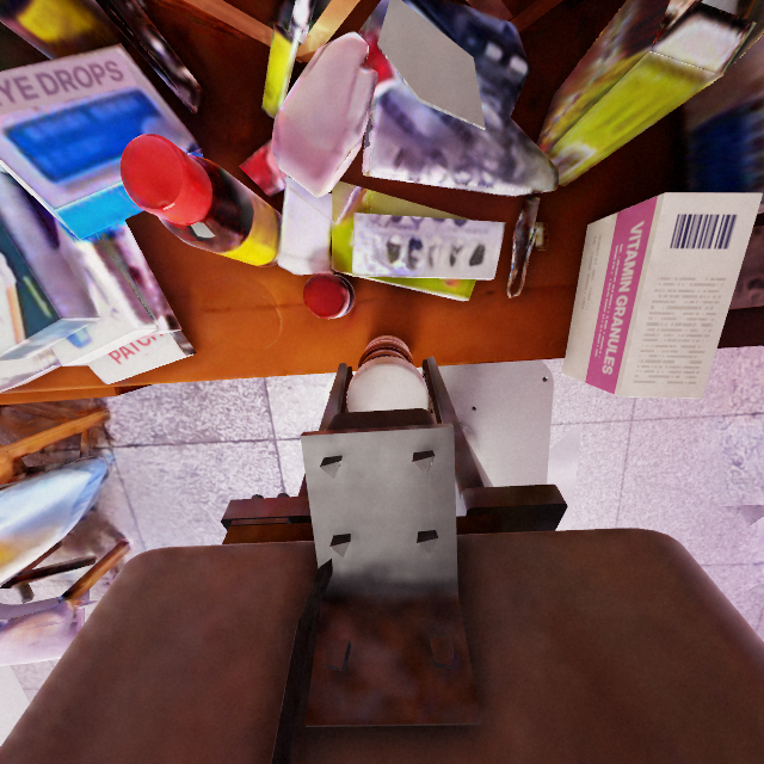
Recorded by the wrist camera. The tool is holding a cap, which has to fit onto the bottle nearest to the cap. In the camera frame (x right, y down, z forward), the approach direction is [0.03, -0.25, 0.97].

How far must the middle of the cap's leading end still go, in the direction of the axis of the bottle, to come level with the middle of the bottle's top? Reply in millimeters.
Hard to tell from nearly end-on: about 18 to 36 mm. A side view would help.
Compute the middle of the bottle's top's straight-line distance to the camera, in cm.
16.9 cm
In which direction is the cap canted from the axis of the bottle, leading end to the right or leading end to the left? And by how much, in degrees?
0°
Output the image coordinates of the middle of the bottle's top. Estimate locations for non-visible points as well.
[385, 378]
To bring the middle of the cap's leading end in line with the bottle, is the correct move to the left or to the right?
Left
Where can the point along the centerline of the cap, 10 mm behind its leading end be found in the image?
[387, 402]
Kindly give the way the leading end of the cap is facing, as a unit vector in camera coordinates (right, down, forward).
[0.02, -0.32, 0.95]
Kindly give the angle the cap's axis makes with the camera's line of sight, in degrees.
21°
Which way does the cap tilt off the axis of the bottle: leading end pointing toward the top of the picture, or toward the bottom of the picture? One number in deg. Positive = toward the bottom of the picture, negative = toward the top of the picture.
-5
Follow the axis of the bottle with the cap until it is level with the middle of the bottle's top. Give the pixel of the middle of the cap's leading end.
[388, 379]
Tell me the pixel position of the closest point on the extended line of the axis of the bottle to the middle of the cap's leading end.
[384, 393]
